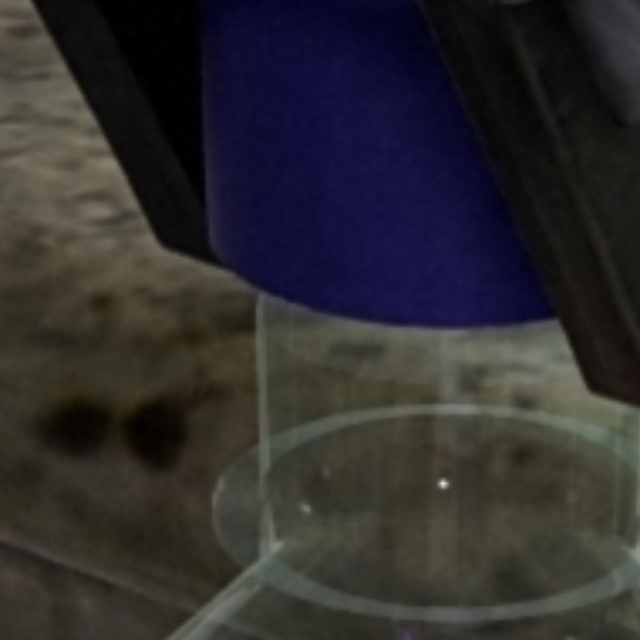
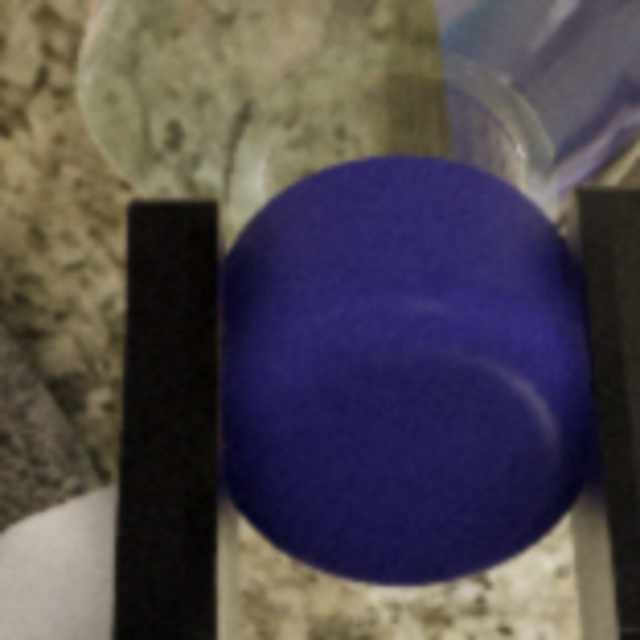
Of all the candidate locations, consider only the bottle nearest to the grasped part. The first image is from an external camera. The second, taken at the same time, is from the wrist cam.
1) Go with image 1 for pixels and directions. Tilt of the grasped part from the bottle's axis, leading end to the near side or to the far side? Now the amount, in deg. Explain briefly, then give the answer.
Leading end at [457, 230]
10 mm back along its center line: [453, 85]
If it were straight, that would be at [457, 83]
The difference has a component of 2.3 px to the near side
At about 4.96 px/mm, that's 2.3 / 4.96 = 0.5 mm
Its tail end leans asin(0.5 / 10) = 3° that way, so its leading end points to the far side
=> far side, 3 degrees
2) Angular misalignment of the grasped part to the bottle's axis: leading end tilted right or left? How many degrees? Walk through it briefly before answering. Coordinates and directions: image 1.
Leading end at [457, 230]
10 mm back along its center line: [453, 85]
If it were straight, that would be at [457, 83]
The difference has a component of 4.6 px left
At about 15.99 px/mm, that's 4.6 / 15.99 = 0.3 mm
Its tail end leans asin(0.3 / 10) = 2° that way, so its leading end points right
=> right, 2 degrees
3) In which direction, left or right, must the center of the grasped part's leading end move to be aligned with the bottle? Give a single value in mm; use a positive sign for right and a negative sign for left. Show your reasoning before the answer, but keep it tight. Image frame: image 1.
Leading end at [457, 230], bottle at [455, 309]
Gap along the axis ≈ 5.4 mm
Pushed straight on, it lands at [456, 307]
Its miss has a component of 1.4 px right
Scale that way ≈ 15.47 px/mm
Offset = 1.4 / 15.47 = 0.1 mm
=> -0.1
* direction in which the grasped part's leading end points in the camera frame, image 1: [-0.07, 0.87, 0.48]
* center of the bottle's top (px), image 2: [397, 278]
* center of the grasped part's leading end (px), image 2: [397, 309]
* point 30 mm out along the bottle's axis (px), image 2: [408, 497]
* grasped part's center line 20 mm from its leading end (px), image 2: [406, 466]
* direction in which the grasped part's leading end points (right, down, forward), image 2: [0.01, -0.53, 0.85]
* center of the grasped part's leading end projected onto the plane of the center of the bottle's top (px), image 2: [396, 275]
